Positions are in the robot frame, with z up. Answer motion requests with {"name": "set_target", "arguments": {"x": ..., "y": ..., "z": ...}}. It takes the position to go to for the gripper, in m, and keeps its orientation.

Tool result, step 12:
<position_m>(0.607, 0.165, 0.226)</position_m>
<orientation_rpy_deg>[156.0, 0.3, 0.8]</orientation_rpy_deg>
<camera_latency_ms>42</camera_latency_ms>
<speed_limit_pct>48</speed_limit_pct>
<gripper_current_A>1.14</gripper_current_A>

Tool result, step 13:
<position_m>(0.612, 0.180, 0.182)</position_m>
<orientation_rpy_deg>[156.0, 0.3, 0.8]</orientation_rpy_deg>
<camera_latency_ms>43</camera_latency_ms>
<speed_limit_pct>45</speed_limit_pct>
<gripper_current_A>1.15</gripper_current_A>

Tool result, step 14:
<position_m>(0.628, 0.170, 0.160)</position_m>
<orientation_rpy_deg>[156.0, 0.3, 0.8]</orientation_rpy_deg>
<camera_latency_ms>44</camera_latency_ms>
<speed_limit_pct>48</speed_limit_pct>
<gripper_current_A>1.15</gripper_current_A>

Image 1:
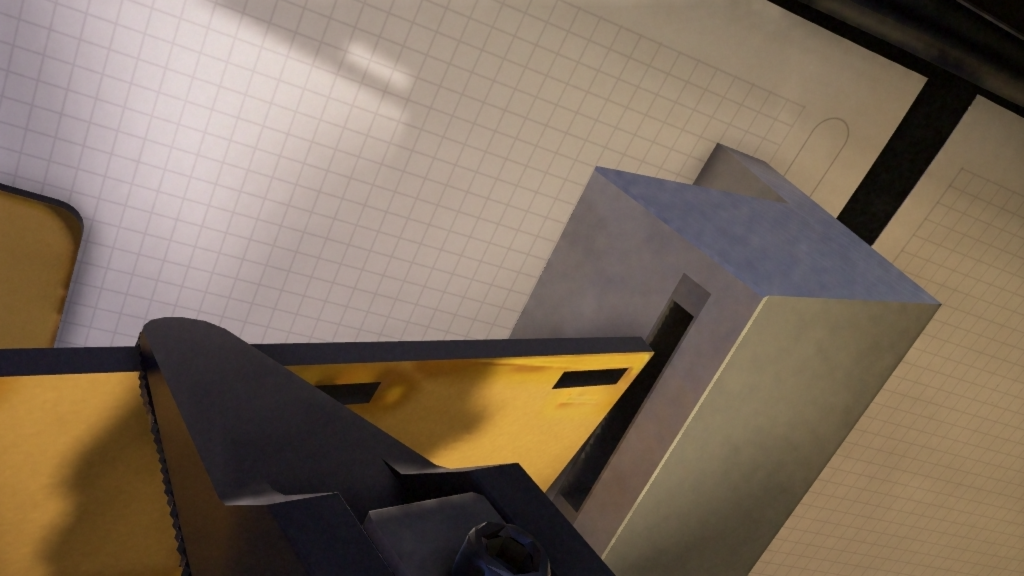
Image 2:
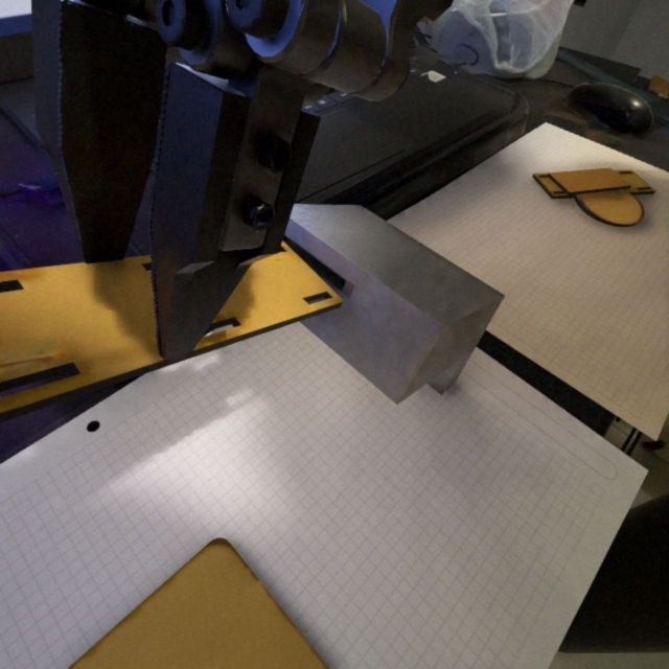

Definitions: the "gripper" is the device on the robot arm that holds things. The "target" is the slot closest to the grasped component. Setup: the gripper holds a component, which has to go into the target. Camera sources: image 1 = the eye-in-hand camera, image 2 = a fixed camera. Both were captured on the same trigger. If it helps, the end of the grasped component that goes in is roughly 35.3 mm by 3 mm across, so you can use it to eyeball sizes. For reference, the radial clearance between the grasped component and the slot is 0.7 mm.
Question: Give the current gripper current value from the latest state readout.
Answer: 1.15 A

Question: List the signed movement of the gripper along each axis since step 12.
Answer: (0.021, 0.005, -0.066)

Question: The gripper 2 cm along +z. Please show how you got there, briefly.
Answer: Now at (0.628, 0.170, 0.160)
Move by (0.000, 0.000, 0.020)
x: 0.628 + 0.000 = 0.628
y: 0.170 + 0.000 = 0.170
z: 0.160 + 0.020 = 0.180
Answer: {"name": "set_target", "arguments": {"x": 0.628, "y": 0.170, "z": 0.180}}
